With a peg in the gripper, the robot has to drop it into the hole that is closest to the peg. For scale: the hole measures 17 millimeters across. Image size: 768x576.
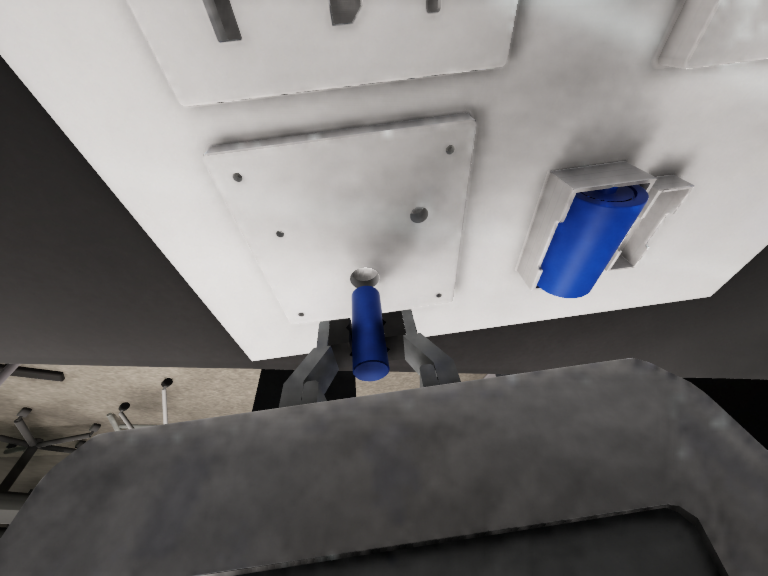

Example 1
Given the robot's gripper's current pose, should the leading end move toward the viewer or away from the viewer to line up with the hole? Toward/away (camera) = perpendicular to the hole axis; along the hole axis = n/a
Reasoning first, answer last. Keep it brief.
Leading end at (365, 295), hole at (364, 278)
Gap along the axis ≈ 12.0 mm
Pushed straight in, it lands at (364, 281)
Its miss has a component of 2.6 px away from the viewer
Scale that way ≈ 1.23 px/mm
Offset = 2.6 / 1.23 = 2.1 mm
So: Toward

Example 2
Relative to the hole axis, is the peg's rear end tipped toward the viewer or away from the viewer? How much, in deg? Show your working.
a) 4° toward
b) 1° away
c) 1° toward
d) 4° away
If it were straight, the peg would be seen about 46° from end-on
It's seen about 42° from end-on
Its rear end leans 46 - 42 = 4° toward the viewer, so its leading end points away from the viewer
So: a

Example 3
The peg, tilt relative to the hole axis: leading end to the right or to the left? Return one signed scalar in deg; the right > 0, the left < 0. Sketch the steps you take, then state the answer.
Leading end at (365, 295)
30 mm back along its center line: (368, 337)
If it were straight, that would be at (369, 340)
The difference has a component of 0.4 px to the left
At about 2.06 px/mm, that's 0.4 / 2.06 = 0.2 mm
Its rear end leans asin(0.2 / 30) = 0° that way
So: 0
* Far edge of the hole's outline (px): (365, 289)
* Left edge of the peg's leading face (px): (351, 297)
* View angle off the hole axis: 43°
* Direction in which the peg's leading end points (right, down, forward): [-0.10, -0.65, 0.75]
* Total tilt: 4°
